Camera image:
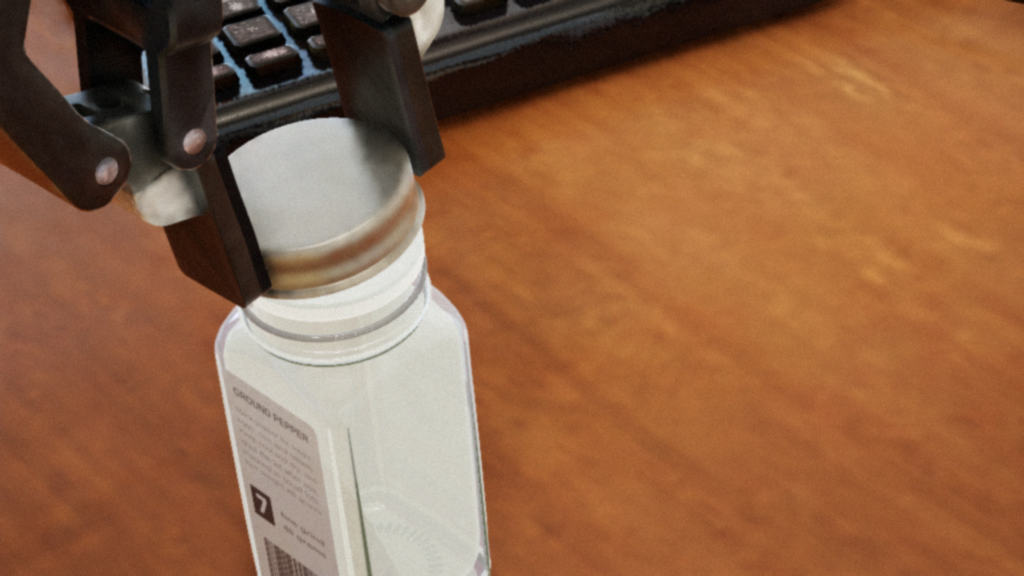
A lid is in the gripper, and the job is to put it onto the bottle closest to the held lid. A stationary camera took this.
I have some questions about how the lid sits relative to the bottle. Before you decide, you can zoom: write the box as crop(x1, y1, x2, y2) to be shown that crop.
crop(150, 70, 530, 450)
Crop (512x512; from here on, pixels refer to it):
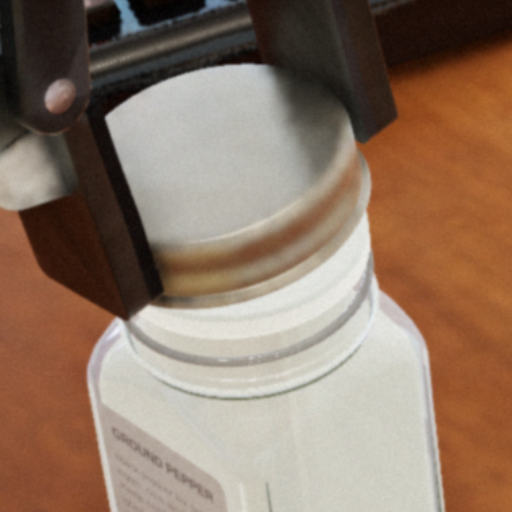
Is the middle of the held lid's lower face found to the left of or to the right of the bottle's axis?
left
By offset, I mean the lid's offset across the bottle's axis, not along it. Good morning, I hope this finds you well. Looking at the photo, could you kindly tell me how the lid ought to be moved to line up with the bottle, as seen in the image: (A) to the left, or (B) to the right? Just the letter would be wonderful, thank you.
B
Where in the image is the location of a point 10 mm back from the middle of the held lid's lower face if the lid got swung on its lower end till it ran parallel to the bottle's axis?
[218, 159]
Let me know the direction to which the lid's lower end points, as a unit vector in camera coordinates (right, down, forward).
[0.18, 0.74, 0.65]
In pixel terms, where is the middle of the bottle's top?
[237, 229]
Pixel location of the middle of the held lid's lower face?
[226, 211]
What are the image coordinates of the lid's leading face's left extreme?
[81, 246]
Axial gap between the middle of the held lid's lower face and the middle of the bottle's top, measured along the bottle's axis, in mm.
5.0 mm
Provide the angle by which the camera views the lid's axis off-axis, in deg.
52 deg
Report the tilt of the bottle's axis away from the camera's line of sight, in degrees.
51 deg
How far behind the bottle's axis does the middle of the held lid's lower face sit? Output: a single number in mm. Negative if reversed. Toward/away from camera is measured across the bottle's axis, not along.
-1.6
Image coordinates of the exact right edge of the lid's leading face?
[371, 176]
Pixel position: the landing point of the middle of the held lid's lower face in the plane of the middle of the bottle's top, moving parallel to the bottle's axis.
[230, 237]
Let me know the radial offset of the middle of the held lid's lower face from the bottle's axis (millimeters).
2.0 mm
